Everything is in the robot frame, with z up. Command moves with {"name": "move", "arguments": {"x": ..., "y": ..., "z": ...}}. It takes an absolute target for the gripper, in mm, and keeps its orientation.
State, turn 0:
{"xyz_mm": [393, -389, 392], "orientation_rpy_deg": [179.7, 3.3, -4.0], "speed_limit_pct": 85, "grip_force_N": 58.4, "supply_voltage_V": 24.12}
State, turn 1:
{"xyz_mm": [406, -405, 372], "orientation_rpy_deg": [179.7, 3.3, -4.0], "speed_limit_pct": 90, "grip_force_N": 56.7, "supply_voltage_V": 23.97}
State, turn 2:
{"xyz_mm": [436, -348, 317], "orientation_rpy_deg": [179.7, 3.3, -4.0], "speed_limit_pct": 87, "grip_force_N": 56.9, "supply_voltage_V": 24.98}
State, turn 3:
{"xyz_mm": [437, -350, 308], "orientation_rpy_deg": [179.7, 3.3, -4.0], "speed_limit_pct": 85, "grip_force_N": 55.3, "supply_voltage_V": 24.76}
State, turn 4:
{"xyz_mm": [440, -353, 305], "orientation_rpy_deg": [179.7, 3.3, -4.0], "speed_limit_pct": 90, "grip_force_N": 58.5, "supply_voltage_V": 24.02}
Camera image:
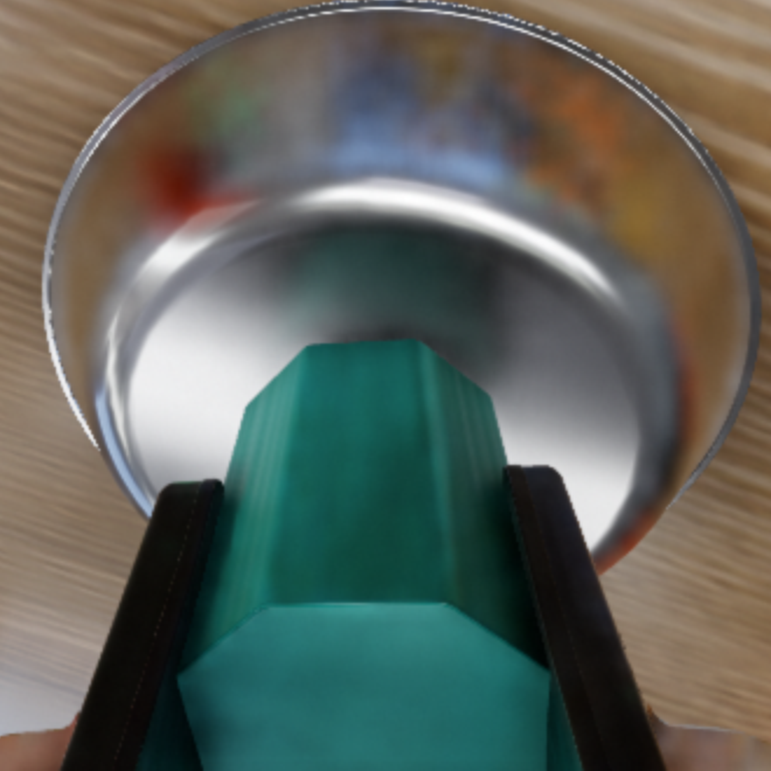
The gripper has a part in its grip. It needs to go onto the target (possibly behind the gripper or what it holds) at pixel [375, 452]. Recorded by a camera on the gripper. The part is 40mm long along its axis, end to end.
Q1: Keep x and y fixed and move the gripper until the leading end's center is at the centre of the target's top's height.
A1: {"name": "move", "arguments": {"x": 440, "y": -353, "z": 302}}

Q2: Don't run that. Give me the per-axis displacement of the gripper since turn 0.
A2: [47, 36, -87]
